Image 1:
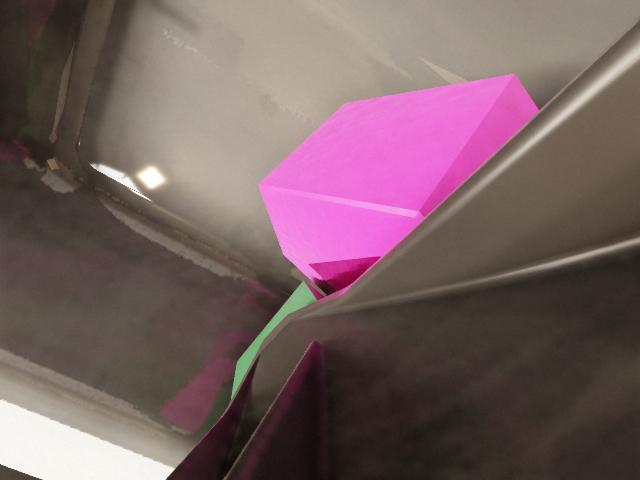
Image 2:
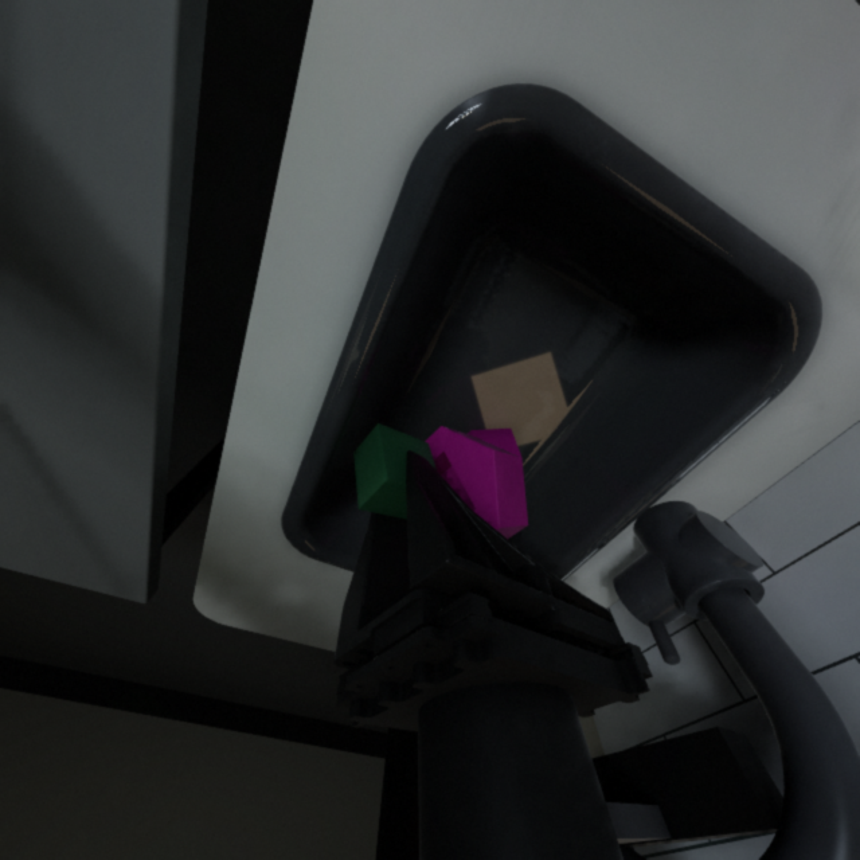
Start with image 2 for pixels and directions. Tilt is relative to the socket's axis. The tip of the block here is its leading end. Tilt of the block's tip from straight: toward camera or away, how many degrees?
Toward, 13°

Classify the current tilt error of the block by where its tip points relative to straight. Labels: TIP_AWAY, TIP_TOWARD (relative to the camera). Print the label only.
TIP_TOWARD

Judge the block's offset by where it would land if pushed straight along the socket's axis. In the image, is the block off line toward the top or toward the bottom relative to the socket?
Toward the top

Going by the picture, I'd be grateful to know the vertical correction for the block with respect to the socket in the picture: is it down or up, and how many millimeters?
Down, 5.4 mm

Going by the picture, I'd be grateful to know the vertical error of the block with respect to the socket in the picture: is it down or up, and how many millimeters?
Up, 5.4 mm

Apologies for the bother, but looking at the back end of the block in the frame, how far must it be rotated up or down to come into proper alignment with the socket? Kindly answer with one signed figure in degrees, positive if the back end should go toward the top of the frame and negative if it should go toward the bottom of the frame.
-10°

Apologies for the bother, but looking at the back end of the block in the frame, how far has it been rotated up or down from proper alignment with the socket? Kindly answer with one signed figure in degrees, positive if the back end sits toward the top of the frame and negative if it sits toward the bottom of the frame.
+10°

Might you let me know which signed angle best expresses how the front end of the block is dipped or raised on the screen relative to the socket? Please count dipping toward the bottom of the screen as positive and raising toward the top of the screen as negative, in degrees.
+10°

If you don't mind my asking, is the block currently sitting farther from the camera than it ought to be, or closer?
farther

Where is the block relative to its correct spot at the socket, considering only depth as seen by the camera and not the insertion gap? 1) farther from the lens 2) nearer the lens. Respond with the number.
1

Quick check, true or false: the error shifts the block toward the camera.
False
